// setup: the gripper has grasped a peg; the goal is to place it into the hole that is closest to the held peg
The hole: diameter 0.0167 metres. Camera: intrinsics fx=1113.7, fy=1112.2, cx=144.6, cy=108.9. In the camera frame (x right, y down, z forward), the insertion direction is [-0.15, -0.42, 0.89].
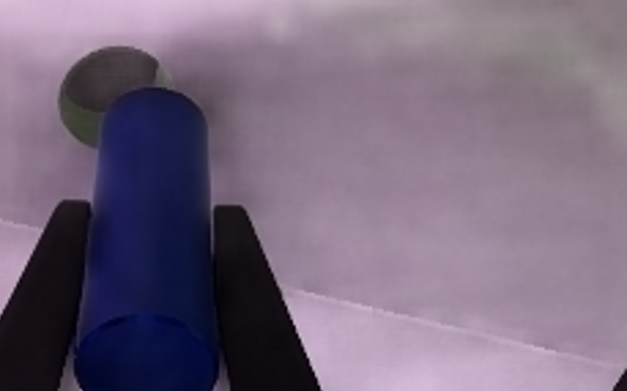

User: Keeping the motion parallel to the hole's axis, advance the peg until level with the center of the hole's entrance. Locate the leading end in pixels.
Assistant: (151, 124)
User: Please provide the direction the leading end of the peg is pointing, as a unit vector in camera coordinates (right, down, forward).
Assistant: [0.02, -0.52, 0.85]
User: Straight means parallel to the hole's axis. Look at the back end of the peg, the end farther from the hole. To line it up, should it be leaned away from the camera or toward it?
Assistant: Toward it
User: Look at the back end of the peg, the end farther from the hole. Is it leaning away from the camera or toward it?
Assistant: Away
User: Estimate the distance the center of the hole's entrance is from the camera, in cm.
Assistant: 16.4 cm
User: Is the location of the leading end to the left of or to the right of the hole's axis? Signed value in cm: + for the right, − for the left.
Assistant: +0.37
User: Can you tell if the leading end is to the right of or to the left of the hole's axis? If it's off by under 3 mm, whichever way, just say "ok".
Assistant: Right
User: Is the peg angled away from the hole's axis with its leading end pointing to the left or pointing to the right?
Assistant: Right
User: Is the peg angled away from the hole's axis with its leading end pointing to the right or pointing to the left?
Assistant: Right
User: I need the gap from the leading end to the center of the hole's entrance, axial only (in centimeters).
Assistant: 0.26 cm
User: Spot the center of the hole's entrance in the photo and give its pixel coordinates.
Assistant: (116, 99)
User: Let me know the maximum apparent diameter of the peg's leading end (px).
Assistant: 109 px
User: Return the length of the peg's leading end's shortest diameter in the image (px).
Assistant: 91 px
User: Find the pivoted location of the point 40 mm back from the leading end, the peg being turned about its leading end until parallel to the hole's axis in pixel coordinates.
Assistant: (207, 285)
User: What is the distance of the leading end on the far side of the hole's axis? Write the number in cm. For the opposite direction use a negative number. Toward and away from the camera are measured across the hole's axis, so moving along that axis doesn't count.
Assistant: +0.57
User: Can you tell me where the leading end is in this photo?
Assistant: (154, 132)
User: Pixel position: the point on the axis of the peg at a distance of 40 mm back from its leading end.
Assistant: (147, 316)
